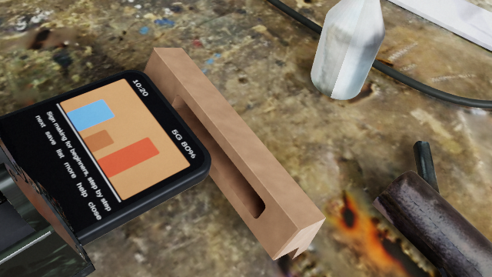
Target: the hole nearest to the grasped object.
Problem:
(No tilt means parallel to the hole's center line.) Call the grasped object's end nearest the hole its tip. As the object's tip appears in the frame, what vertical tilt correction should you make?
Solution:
Tip tilted down

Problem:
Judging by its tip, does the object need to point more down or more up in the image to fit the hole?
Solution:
down

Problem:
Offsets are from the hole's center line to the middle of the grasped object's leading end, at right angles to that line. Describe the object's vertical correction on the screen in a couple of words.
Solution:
Move it down

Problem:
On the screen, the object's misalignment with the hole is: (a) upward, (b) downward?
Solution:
(a) upward

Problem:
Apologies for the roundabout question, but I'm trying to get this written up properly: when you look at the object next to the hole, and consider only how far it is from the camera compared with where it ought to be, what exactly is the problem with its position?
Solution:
It's too far from the camera

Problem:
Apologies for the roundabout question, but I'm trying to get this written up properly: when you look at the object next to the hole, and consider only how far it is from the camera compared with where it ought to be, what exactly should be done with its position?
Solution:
Move it closer to the camera

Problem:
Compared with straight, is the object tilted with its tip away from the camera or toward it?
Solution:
It's tilted with its tip toward the camera.

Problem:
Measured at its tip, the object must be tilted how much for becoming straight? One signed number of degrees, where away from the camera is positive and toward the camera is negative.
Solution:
+17°

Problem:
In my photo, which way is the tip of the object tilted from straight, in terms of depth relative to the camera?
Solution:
Toward the camera
